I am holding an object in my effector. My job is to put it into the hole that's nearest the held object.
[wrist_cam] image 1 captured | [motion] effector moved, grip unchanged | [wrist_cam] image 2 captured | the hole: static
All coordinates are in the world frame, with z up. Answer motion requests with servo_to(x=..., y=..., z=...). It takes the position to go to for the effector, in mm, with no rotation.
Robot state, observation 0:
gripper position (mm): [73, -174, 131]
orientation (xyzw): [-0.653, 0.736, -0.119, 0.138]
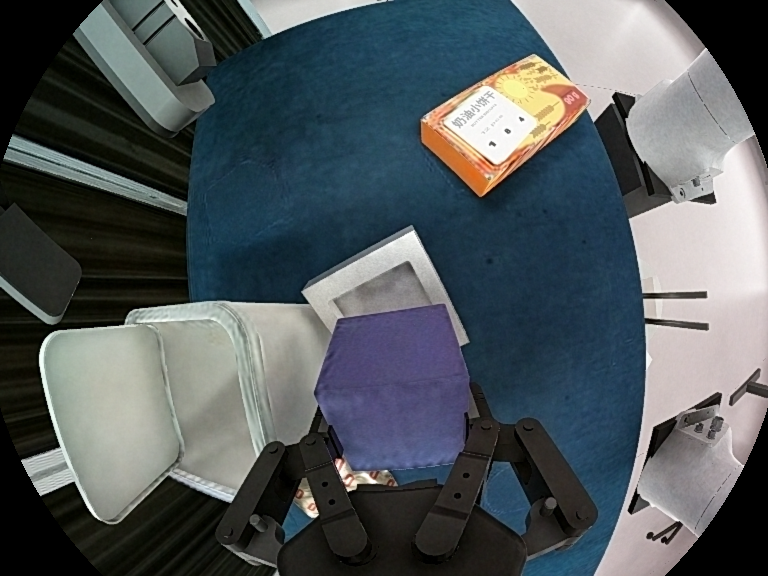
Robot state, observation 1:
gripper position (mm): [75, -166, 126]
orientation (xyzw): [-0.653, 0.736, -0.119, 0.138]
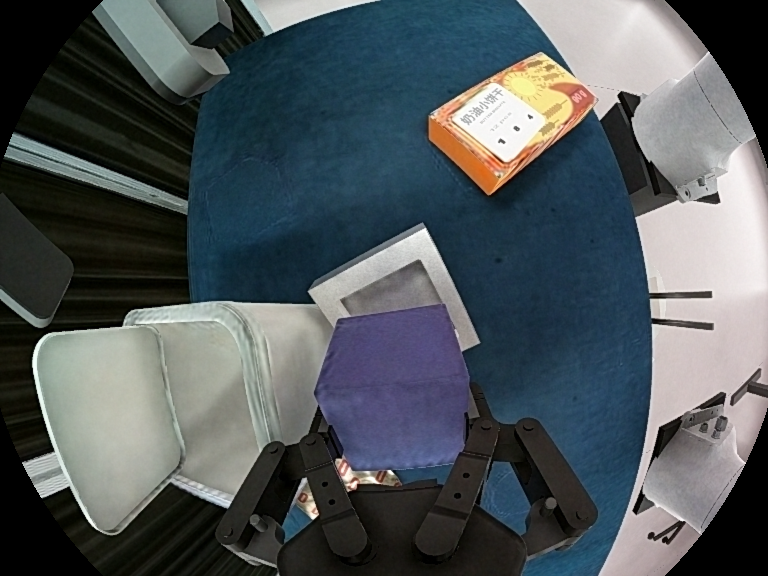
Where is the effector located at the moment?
[75, -166, 126]
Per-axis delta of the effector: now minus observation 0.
[2, 8, -5]
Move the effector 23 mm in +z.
servo_to(x=75, y=-166, z=149)
